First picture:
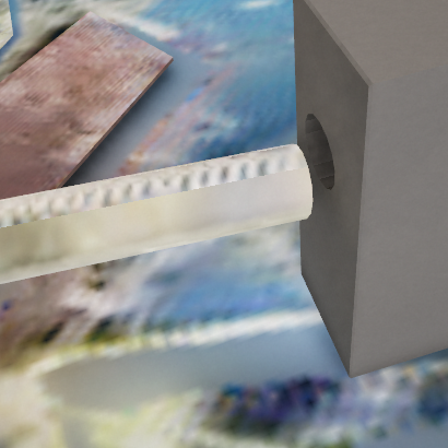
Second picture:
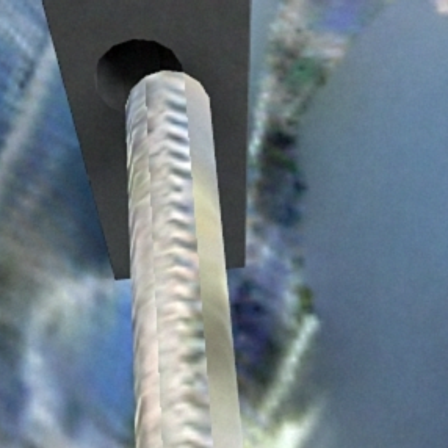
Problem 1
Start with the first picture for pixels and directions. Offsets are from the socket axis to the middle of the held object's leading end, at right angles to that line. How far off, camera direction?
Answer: 2.5 mm too close to the camera.
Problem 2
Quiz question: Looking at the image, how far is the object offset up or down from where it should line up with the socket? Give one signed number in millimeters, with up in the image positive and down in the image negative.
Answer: -5.5 mm
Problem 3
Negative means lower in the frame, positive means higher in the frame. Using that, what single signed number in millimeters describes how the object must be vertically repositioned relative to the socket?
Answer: +5.5 mm
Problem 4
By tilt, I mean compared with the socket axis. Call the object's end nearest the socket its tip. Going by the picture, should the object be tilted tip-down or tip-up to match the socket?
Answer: tip-up
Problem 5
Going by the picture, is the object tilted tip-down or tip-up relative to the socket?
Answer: tip-down
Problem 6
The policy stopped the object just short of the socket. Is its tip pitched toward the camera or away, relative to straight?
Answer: Its tip is pitched away from the camera.
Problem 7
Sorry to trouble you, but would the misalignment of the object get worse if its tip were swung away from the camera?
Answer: Yes
